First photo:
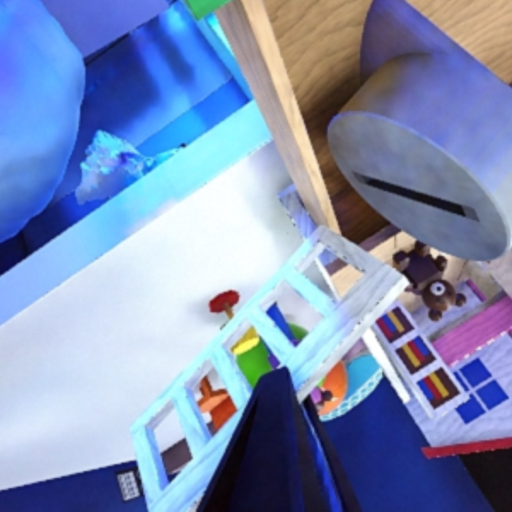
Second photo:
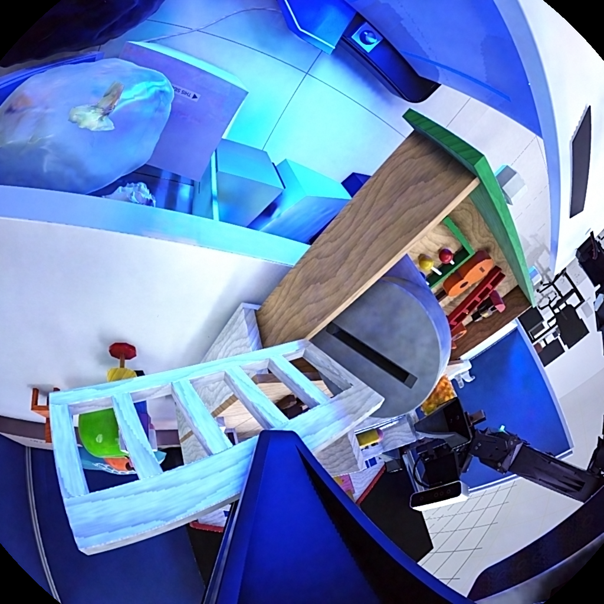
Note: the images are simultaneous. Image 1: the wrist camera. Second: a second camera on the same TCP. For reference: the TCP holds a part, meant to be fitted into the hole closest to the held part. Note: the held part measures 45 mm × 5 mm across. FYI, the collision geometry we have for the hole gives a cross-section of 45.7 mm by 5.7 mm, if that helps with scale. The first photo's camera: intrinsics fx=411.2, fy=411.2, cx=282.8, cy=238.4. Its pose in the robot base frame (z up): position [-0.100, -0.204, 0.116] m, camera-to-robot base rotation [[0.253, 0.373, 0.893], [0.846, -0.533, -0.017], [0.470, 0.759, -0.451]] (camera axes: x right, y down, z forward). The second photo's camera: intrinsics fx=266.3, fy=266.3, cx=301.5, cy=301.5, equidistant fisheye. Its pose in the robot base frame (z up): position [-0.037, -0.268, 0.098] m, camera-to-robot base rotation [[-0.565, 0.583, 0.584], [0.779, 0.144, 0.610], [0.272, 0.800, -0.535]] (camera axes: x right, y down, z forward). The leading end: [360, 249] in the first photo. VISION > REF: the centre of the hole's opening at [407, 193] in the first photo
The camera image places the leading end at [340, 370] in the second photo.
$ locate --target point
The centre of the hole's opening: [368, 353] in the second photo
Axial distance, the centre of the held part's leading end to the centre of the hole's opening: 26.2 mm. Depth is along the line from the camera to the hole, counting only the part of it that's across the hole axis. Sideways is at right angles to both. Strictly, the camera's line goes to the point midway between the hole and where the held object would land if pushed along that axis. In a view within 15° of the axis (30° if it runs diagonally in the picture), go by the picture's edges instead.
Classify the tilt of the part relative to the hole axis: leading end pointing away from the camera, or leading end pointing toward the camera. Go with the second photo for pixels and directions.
Toward
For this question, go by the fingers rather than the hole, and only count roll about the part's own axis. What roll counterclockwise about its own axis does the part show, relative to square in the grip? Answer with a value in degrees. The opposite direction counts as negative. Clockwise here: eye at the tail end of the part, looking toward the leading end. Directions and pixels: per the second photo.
1.8
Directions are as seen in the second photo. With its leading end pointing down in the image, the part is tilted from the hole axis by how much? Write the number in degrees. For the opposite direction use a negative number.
3.4
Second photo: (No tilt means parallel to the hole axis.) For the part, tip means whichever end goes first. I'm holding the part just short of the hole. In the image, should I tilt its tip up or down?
Up
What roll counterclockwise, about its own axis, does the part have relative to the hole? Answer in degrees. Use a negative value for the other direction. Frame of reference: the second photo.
1.3
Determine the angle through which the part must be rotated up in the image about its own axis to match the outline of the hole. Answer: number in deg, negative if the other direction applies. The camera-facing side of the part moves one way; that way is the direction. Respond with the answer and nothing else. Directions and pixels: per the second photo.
-1.3
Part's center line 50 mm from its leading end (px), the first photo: [259, 358]
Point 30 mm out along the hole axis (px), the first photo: [352, 257]
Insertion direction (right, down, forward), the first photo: [0.65, -0.75, 0.13]
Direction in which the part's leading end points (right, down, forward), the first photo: [0.69, -0.72, 0.07]
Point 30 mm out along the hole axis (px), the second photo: [334, 373]
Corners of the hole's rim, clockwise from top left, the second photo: [335, 325], [409, 373], [403, 383], [332, 334]
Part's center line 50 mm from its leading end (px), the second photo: [236, 413]
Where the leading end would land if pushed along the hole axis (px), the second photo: [368, 353]
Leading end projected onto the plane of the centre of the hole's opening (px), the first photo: [407, 193]
